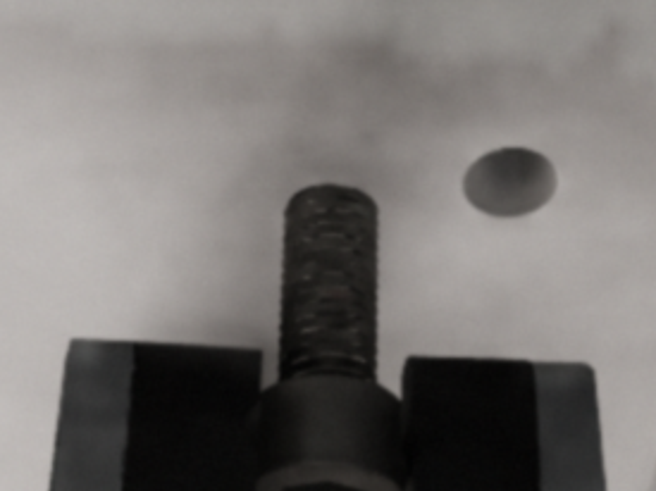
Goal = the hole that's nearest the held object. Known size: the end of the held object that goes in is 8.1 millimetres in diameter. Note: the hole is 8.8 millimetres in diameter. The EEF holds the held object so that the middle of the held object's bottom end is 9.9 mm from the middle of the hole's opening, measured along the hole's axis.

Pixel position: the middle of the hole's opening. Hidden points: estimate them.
(510, 183)
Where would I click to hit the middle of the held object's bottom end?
(331, 208)
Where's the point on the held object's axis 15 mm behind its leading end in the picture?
(328, 355)
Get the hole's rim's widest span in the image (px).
93
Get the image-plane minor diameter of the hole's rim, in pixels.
67
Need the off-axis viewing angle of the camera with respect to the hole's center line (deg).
44
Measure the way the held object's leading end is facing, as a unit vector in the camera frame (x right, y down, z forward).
[-0.03, -0.81, 0.58]
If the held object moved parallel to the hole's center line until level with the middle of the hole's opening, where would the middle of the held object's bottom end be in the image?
(332, 132)
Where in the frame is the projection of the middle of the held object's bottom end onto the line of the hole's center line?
(518, 258)
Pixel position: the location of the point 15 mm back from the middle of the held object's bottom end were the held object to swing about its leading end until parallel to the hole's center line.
(330, 336)
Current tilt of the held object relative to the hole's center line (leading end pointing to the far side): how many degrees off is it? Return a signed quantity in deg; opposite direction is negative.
-10
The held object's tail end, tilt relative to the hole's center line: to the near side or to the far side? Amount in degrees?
10 degrees to the far side
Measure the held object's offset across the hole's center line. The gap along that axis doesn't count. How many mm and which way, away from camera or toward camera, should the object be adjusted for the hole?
8 mm away from the camera.
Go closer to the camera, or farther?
Farther.
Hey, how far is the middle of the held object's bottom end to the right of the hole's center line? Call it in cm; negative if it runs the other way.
-1.6
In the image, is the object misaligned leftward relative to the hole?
Yes
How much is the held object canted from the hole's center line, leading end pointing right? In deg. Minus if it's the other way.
1
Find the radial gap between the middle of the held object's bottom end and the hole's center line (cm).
1.8
